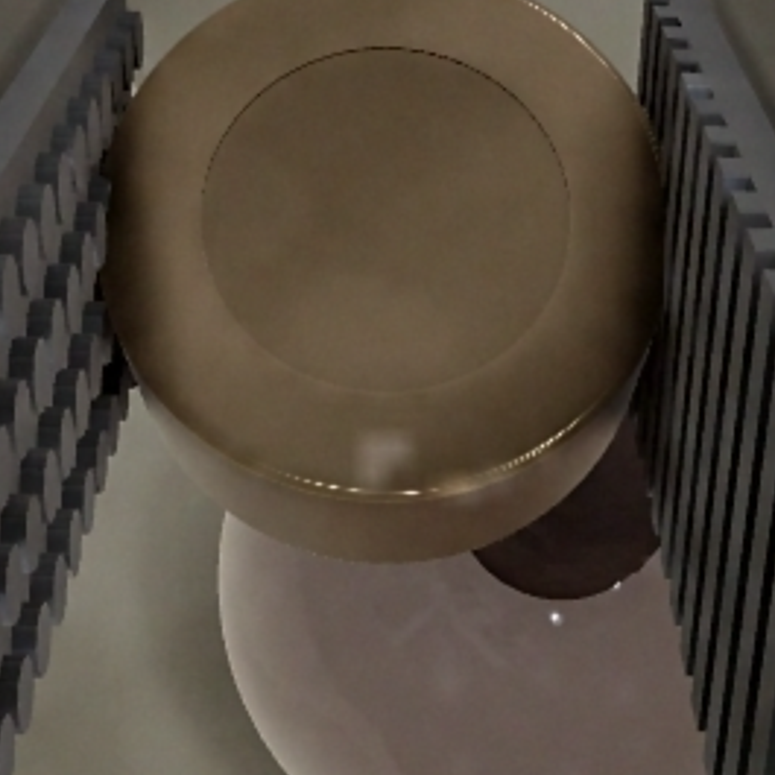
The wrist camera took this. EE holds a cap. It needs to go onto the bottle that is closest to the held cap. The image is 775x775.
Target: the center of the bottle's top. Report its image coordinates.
(586, 438)
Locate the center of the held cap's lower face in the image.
(387, 319)
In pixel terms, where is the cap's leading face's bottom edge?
(386, 567)
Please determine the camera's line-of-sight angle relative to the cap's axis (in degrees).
20.7°
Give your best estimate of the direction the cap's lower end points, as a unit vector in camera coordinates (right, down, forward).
[-0.02, 0.24, 0.97]
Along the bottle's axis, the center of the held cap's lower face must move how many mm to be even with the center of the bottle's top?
Unclear from nearly end-on: about 52 to 70 mm. A side view would help.
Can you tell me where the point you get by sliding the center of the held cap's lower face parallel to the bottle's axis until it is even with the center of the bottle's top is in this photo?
(391, 505)
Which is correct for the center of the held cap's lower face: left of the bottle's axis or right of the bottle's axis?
left
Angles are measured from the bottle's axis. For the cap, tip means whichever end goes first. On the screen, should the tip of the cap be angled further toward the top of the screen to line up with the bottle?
Yes
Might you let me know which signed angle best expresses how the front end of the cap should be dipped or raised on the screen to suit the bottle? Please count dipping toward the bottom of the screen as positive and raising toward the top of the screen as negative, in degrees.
-4.4°
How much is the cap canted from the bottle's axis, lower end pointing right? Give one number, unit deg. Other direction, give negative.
0.0
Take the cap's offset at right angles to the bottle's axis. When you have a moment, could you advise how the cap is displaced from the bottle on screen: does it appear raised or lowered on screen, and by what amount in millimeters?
Lowered, 6.2 mm
